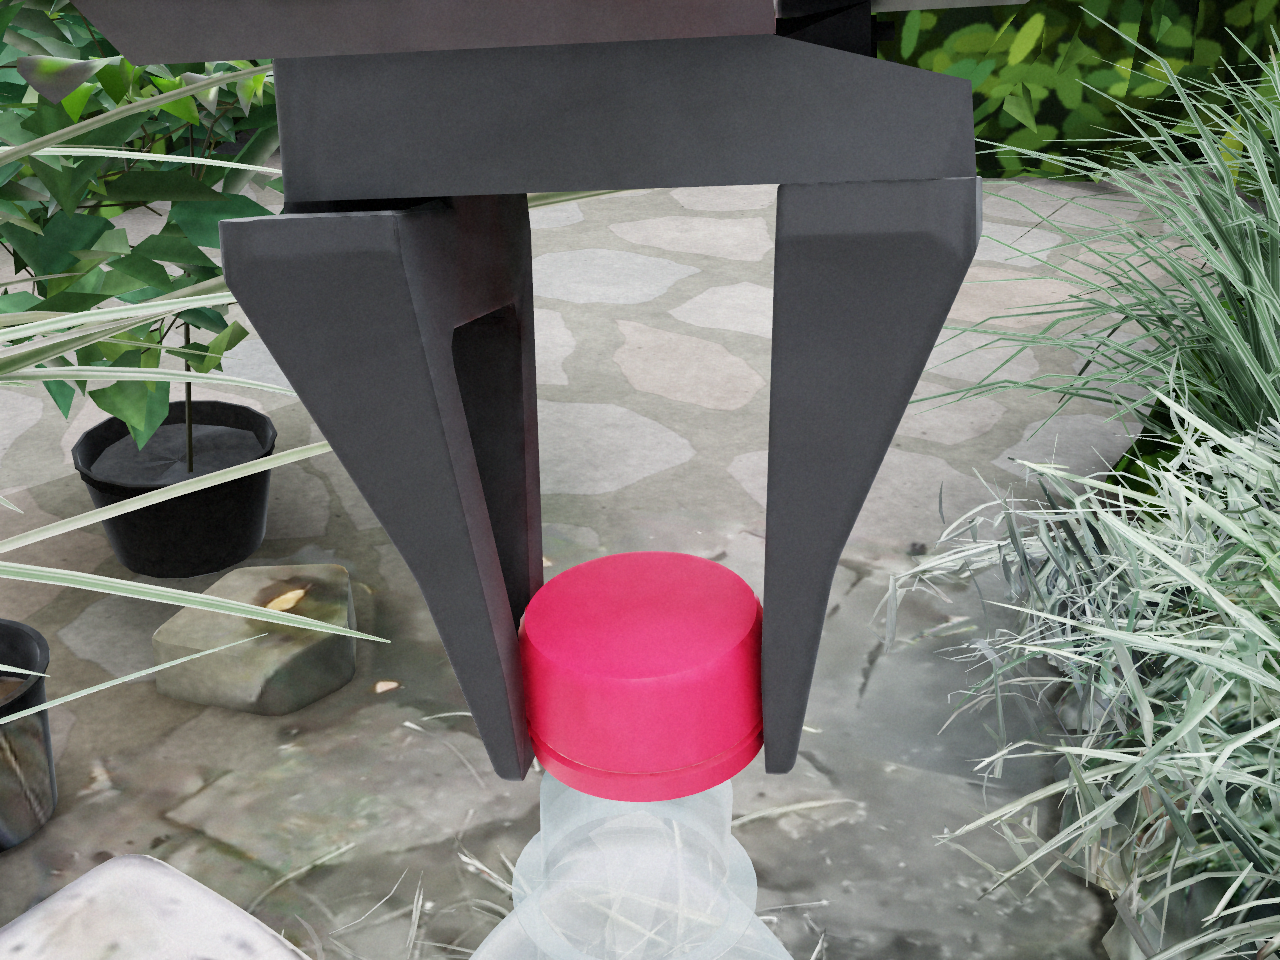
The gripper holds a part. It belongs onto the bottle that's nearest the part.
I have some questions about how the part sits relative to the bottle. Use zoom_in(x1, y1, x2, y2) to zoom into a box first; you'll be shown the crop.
zoom_in(480, 520, 920, 960)
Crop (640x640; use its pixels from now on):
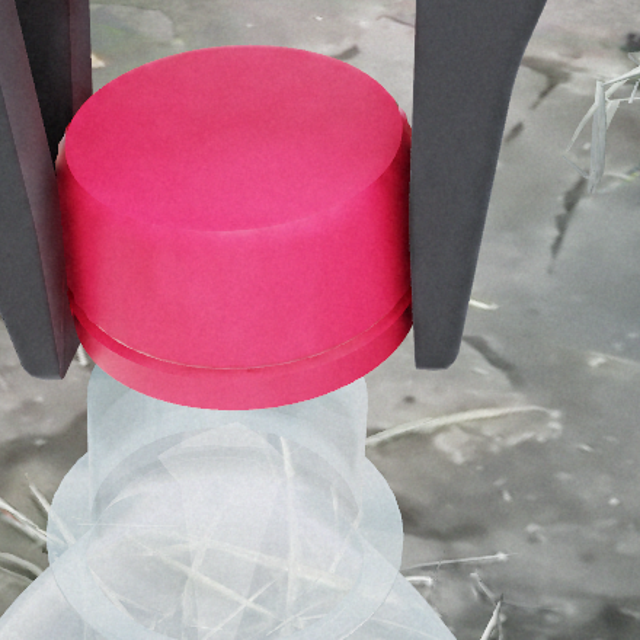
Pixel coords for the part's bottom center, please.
x=245, y=294
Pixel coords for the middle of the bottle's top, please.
x=227, y=391
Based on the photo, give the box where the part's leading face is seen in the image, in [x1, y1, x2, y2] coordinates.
[72, 193, 421, 411]
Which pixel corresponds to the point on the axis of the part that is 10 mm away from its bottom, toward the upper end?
x=238, y=204
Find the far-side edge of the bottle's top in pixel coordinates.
x=230, y=303
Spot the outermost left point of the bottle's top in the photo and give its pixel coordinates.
x=86, y=388
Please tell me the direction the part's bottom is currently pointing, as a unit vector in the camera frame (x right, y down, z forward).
[0.07, 0.88, 0.47]
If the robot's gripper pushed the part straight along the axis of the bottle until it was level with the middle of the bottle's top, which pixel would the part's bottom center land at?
x=244, y=338
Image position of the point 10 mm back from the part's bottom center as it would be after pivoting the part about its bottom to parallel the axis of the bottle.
x=248, y=204
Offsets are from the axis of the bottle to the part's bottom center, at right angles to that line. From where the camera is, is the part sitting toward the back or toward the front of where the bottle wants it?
back
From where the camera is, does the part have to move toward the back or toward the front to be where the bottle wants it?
front
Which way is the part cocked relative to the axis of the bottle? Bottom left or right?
Right
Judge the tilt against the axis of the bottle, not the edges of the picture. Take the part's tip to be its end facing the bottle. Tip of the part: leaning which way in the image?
Right
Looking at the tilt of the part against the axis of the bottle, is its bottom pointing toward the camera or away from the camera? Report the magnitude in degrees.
0 degrees
